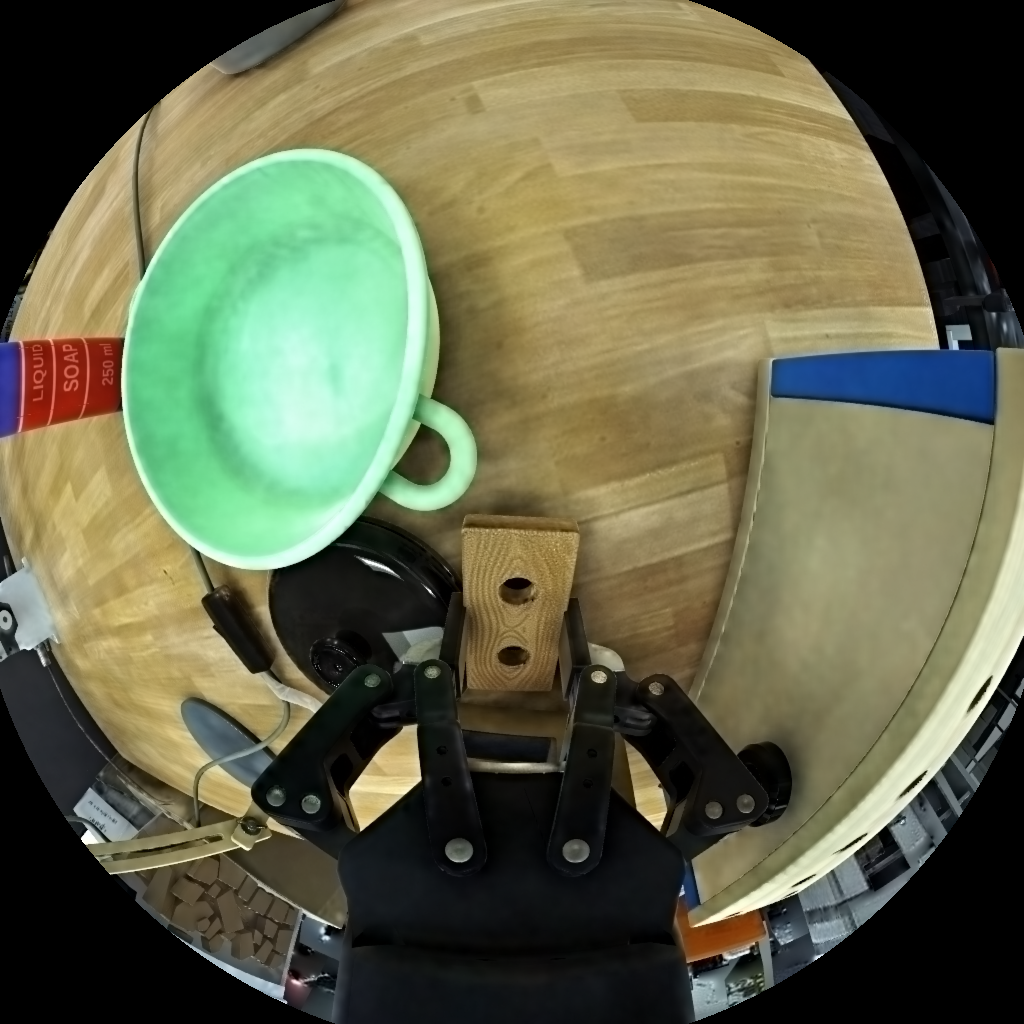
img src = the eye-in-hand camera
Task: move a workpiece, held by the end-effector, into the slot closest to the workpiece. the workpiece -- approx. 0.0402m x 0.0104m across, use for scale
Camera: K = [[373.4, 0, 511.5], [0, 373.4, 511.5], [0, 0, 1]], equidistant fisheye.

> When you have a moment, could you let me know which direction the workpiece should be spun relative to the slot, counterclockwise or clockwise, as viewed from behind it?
Clockwise

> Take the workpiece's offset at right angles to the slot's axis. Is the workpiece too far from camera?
Yes

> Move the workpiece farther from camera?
No

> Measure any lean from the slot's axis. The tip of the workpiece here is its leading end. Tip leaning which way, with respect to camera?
Away from the camera.

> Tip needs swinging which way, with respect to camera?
Toward the camera.

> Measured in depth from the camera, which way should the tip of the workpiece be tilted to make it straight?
Toward the camera
